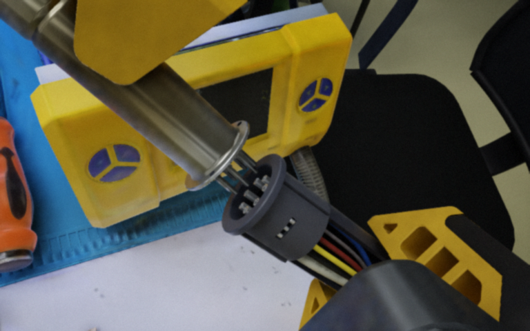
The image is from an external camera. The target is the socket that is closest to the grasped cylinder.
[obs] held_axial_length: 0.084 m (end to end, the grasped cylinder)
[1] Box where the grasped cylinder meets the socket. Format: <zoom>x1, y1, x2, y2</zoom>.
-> <zoom>110, 70, 350, 310</zoom>
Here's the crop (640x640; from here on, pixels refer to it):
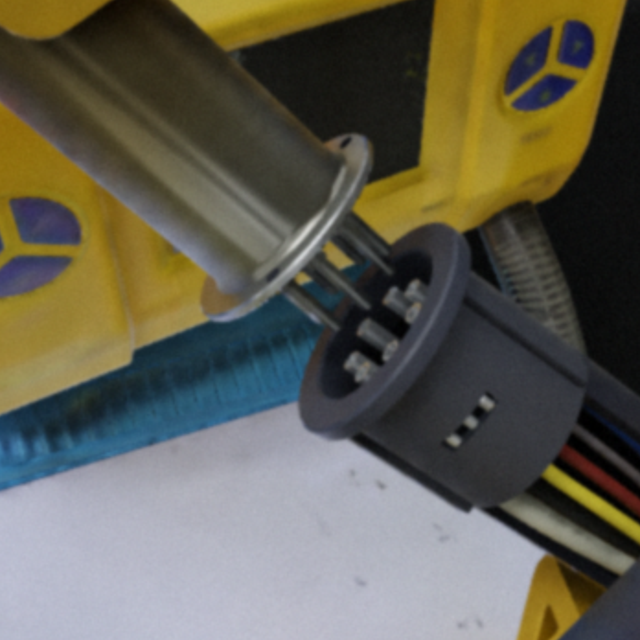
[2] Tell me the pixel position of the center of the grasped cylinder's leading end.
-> (360, 291)
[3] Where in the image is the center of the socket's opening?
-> (373, 322)
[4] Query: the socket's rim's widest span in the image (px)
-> 175 px
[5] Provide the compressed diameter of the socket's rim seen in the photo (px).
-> 60 px
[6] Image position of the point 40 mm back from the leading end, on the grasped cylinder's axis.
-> (111, 71)
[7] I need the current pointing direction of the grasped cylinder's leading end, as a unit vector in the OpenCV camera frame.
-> [0.67, 0.63, 0.40]
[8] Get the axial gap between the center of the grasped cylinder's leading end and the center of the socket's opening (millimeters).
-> 1 mm
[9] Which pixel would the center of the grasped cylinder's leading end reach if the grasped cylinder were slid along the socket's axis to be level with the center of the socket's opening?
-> (369, 297)
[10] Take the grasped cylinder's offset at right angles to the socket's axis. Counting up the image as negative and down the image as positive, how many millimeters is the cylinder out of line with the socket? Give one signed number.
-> -2 mm
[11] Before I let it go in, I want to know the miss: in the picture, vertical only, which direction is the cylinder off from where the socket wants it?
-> Up
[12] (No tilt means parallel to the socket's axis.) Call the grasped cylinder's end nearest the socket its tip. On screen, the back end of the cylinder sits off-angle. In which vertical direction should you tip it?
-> Down
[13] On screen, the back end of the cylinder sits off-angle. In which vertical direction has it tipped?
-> Up
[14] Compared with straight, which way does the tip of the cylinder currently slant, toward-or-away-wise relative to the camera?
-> Away from the camera
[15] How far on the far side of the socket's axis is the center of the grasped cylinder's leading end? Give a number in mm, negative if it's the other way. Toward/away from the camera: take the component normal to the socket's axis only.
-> 6
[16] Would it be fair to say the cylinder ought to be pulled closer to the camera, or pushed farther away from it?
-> pulled
